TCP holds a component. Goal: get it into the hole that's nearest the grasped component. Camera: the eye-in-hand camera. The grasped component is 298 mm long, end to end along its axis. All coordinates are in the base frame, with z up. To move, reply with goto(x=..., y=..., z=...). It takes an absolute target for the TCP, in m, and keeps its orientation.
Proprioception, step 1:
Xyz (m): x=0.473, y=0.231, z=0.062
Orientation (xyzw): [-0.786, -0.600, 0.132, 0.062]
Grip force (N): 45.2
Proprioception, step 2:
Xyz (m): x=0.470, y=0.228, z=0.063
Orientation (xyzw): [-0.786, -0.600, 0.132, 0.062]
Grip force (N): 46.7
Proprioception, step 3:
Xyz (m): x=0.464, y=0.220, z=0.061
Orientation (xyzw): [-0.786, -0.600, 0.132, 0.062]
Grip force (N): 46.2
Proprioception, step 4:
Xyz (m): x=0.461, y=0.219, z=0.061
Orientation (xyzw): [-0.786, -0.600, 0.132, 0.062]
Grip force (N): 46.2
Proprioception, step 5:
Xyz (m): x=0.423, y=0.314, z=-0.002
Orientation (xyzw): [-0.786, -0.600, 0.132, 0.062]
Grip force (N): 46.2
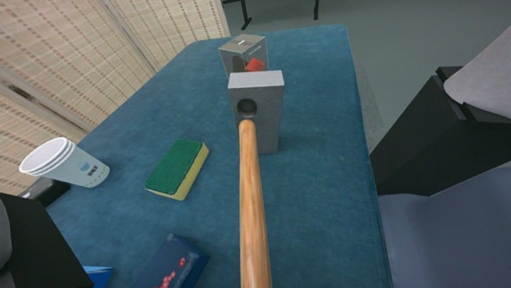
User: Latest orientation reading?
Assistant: [-0.786, -0.600, 0.132, 0.062]
